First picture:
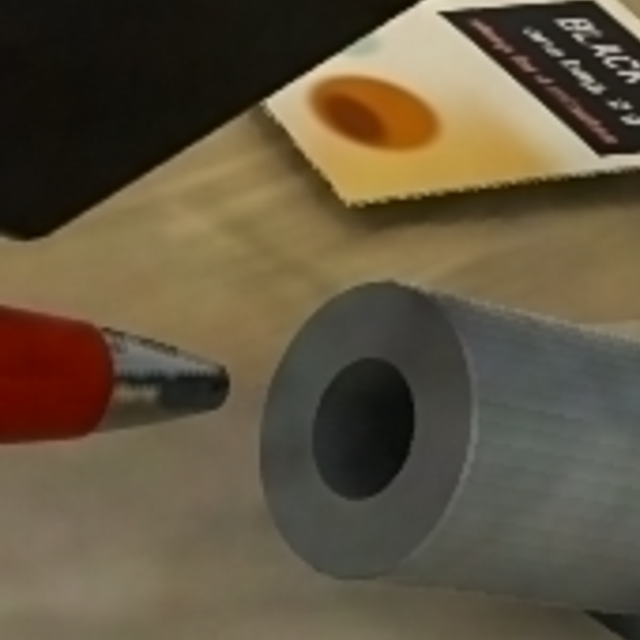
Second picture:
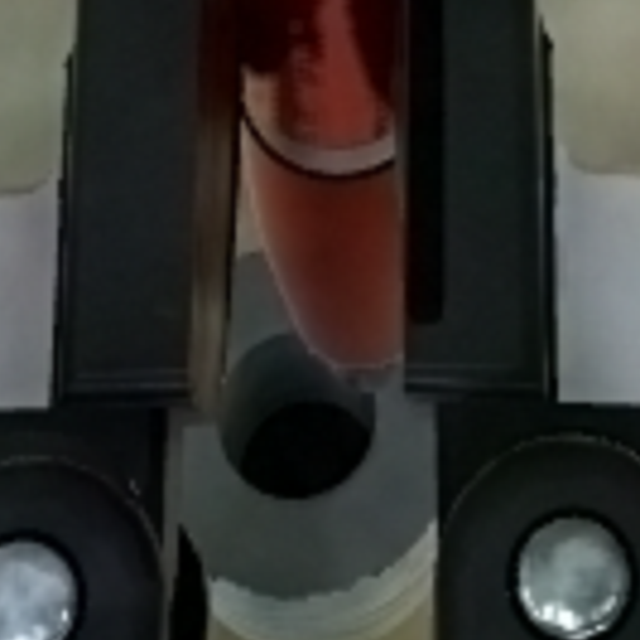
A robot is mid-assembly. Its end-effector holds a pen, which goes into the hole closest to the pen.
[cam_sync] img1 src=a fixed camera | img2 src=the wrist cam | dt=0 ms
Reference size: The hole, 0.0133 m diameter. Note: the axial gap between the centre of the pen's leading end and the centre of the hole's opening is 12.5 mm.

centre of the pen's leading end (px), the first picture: (218, 386)
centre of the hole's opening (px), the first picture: (362, 428)
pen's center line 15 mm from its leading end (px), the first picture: (77, 379)
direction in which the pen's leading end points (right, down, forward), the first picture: [0.60, 0.06, 0.80]
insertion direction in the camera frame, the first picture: [0.56, 0.17, 0.81]
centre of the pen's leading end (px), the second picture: (368, 367)
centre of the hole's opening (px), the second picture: (296, 414)
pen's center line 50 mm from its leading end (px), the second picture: (341, 95)
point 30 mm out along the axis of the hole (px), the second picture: (278, 329)
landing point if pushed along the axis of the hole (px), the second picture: (371, 400)
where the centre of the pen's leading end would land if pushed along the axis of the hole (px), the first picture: (321, 405)

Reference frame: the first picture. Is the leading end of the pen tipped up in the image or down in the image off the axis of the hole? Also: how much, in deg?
up, 6°

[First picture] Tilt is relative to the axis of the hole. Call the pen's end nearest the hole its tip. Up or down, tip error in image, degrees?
Up 6°

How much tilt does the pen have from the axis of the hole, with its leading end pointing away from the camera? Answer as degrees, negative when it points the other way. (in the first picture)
-2

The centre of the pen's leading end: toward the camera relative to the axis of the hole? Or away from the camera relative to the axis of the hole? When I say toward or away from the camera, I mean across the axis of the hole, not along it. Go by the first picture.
away

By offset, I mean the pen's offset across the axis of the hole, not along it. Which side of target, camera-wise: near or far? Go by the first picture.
Far.

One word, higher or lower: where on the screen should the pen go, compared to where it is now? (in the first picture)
lower

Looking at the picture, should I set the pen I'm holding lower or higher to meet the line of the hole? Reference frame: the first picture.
lower
